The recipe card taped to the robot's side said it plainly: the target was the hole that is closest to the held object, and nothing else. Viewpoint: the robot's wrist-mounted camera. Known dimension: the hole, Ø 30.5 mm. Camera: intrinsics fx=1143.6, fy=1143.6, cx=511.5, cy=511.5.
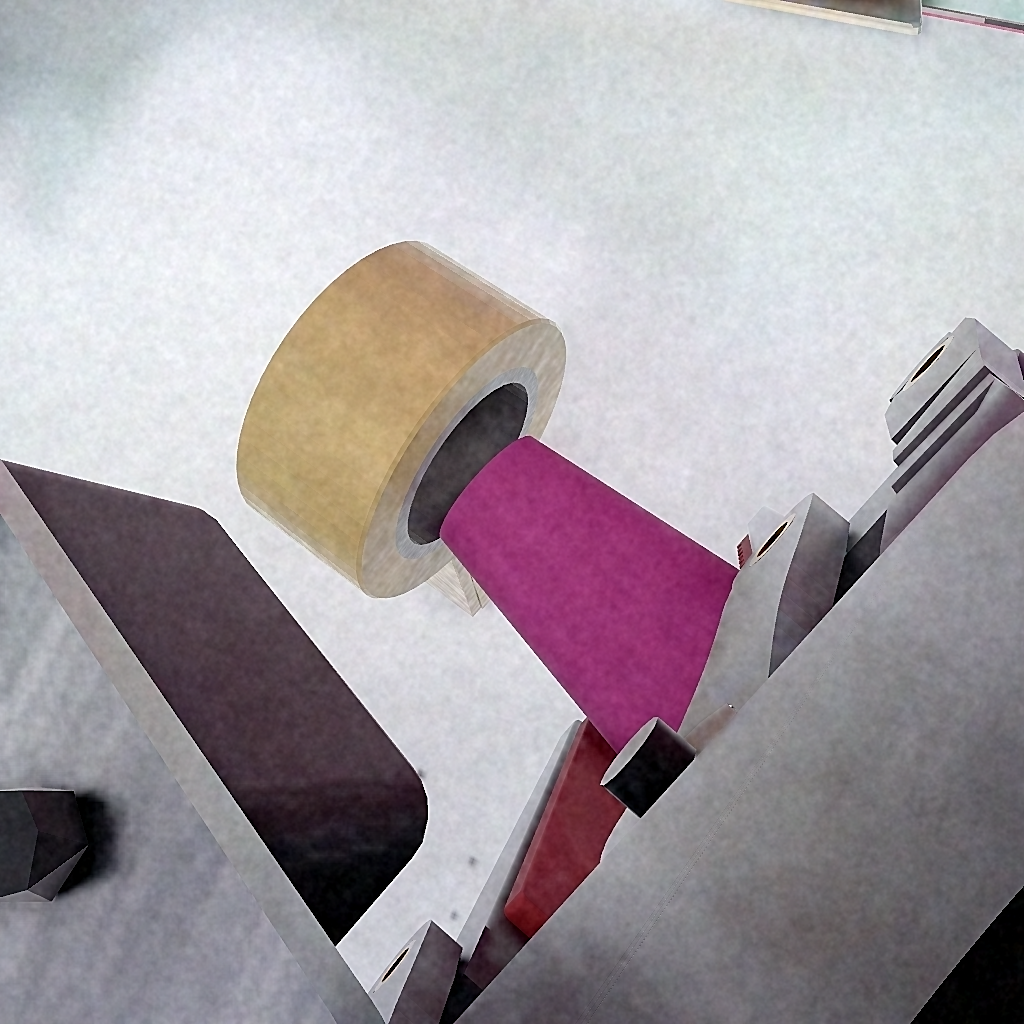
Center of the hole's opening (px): [469, 465]
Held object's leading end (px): [486, 488]
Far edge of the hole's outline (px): [493, 482]
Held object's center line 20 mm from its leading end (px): [582, 571]
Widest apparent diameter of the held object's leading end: 139 px
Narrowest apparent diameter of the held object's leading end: 32 px
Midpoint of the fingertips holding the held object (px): [714, 675]
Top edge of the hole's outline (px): [524, 386]
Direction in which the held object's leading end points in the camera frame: [-0.74, -0.65, 0.20]
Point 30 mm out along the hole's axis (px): [623, 570]
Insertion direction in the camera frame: [-0.79, -0.55, 0.28]
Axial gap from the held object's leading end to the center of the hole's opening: 5.1 mm
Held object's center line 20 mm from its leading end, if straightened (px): [589, 559]
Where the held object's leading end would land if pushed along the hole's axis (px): [461, 470]
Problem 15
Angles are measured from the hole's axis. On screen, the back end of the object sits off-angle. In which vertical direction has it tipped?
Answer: Down
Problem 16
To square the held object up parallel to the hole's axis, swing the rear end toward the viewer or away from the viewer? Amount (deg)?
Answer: Toward, 4°
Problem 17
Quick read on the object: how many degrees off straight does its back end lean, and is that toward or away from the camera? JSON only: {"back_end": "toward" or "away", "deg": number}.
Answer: {"back_end": "away", "deg": 4}
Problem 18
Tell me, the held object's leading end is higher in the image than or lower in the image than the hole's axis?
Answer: Lower
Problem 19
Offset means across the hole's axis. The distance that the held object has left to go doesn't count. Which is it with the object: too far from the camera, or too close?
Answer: Too close to the camera, 1.8 mm.
